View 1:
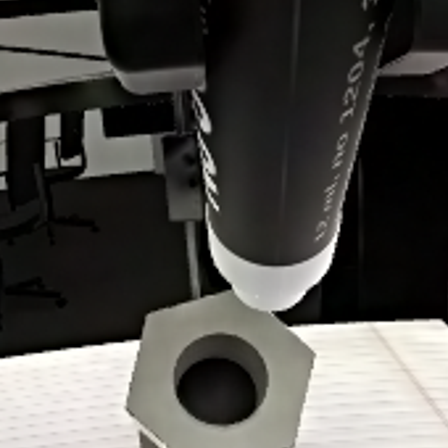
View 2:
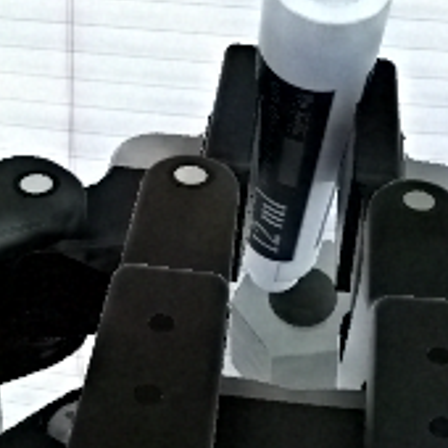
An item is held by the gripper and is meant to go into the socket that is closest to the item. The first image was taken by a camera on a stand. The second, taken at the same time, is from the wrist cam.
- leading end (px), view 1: (269, 275)
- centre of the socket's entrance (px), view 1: (220, 379)
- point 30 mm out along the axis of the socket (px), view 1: (227, 350)
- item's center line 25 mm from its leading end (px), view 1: (274, 203)
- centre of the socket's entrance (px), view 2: (303, 295)
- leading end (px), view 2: (274, 267)
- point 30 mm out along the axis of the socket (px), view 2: (310, 239)
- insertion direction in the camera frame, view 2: [0.02, 0.69, 0.72]
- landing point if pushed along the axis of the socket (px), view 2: (270, 329)
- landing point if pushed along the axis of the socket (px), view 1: (253, 322)

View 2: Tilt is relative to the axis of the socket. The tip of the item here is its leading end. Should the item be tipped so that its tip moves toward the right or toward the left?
Its tip should move toward the right.

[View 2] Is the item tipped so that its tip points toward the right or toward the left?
Its tip points toward the left.

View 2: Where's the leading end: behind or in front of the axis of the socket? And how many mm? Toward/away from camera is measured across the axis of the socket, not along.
10.5 mm in front

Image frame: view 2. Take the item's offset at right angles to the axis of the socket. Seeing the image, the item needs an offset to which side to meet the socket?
The right

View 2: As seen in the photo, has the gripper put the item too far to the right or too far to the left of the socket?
It has put it too far to the left.

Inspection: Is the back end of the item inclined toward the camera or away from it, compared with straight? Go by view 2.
The back end is inclined 6° toward the camera.

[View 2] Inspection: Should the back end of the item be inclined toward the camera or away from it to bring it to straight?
The back end should be inclined 6° away from the camera.
